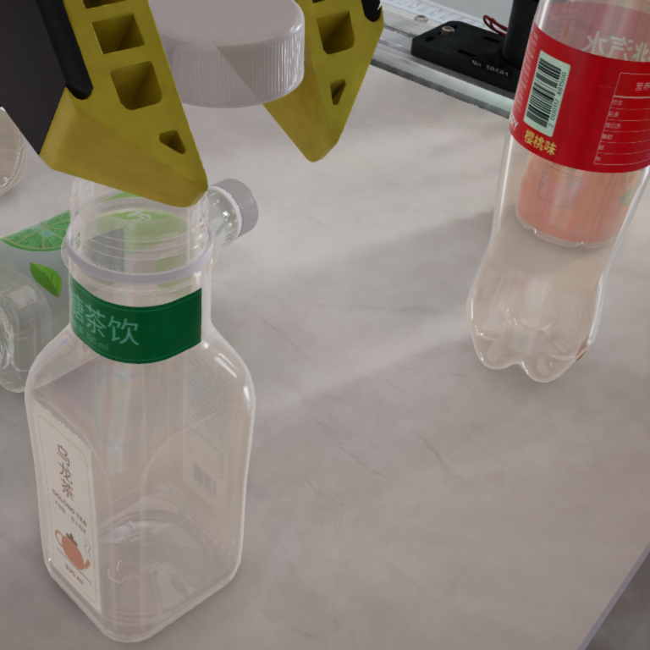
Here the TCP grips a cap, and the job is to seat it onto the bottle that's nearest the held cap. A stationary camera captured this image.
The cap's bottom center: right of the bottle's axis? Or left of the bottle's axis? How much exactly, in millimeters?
Right, 21 mm

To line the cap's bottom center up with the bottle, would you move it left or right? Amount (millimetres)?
Left, 21 mm

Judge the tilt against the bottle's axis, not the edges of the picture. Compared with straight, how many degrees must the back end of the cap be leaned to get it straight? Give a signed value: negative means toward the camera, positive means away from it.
+2°

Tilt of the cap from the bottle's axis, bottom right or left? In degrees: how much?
Right, 3°

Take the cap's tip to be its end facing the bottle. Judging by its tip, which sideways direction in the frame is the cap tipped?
Right

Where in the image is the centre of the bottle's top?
(140, 188)

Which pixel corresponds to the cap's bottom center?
(223, 70)

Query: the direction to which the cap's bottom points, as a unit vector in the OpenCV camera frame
[-0.05, 0.77, 0.63]

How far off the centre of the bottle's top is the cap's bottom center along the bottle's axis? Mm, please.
34 mm

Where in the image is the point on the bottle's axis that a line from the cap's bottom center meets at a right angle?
(138, 66)

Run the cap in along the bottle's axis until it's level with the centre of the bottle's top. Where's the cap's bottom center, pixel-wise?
(218, 190)
